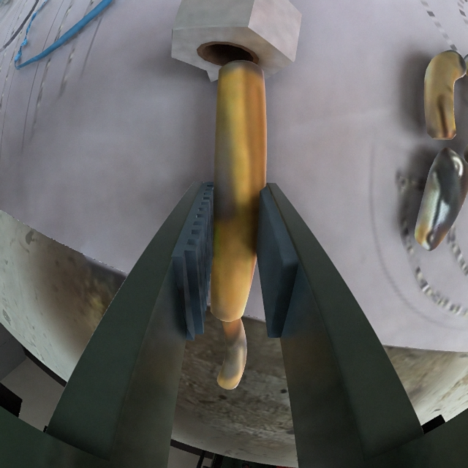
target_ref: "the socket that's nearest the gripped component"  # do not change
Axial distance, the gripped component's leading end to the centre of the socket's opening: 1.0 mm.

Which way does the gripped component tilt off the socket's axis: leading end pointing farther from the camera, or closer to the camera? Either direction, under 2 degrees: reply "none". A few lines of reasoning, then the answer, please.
If it were straight, the gripped component would be seen about 66° from end-on
It's seen about 65° from end-on
Its back end leans 66 - 65 = 1° closer to the camera, so its leading end points farther from the camera
So: none

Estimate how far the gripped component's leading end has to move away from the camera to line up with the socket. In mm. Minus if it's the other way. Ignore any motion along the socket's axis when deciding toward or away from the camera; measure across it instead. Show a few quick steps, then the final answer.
Leading end at [242, 65], socket at [227, 55]
Gap along the axis ≈ 1.0 mm
Pushed straight in, it lands at [242, 63]
Its miss has a component of 4.8 px farther from the camera
Scale that way ≈ 1.12 px/mm
Offset = 4.8 / 1.12 = 4.3 mm
So: -4.3

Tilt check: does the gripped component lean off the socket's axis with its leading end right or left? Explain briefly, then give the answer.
Leading end at [242, 65]
50 mm back along its center line: [234, 202]
If it were straight, that would be at [216, 199]
The difference has a component of 18.0 px right
At about 2.83 px/mm, that's 18.0 / 2.83 = 6.4 mm
Its back end leans asin(6.4 / 50) = 7° that way, so its leading end points left
So: Left

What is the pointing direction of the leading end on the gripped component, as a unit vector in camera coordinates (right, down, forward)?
[0.05, -0.96, -0.28]

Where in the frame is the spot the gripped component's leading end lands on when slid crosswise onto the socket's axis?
[227, 58]

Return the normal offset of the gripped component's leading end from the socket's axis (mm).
7.1
